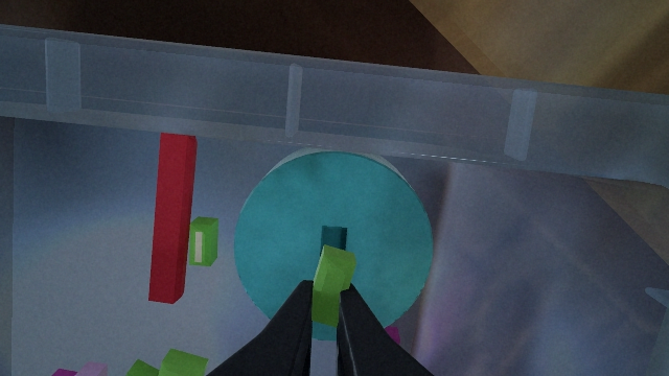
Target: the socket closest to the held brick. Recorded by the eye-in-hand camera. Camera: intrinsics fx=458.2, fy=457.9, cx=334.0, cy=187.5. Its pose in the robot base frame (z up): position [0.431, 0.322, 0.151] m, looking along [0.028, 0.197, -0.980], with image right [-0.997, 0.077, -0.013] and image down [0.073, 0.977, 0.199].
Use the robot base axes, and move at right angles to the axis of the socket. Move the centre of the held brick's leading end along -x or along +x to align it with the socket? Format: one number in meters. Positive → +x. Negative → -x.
0.000
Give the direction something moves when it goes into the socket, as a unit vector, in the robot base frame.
[0.00, 0.00, -1.00]
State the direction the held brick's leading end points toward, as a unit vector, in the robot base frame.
[0.03, 0.09, -1.00]
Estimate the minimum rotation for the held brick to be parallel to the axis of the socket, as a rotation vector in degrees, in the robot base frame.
[-5, 2, 0]
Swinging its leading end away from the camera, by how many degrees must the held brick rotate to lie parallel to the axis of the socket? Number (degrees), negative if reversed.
-6
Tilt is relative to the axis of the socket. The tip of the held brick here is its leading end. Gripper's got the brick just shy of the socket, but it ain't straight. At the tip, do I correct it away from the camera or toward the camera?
Toward
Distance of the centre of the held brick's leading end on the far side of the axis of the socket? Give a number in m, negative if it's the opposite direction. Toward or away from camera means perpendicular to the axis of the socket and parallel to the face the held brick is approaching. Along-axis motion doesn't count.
-0.005
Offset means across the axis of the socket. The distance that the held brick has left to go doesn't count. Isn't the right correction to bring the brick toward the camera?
No
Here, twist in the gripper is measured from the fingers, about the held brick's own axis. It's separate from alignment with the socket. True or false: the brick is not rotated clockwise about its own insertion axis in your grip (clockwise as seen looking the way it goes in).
False
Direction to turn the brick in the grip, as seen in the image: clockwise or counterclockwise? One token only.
counterclockwise
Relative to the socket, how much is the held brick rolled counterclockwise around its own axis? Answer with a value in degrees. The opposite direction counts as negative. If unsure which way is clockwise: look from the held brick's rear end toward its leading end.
-12
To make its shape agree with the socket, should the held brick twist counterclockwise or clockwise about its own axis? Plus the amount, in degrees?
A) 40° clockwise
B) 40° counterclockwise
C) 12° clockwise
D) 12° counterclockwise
D
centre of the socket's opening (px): (333, 250)
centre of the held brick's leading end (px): (330, 278)
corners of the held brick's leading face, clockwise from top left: (324, 244), (354, 253), (336, 312), (306, 303)
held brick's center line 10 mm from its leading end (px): (330, 291)
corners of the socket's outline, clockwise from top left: (321, 225), (348, 227), (344, 275), (318, 273)
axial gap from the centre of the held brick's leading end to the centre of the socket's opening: 0.035 m
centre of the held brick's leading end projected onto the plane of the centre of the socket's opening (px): (332, 236)
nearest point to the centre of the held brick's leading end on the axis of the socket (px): (330, 296)
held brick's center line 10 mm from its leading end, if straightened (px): (329, 295)
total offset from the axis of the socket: 0.005 m
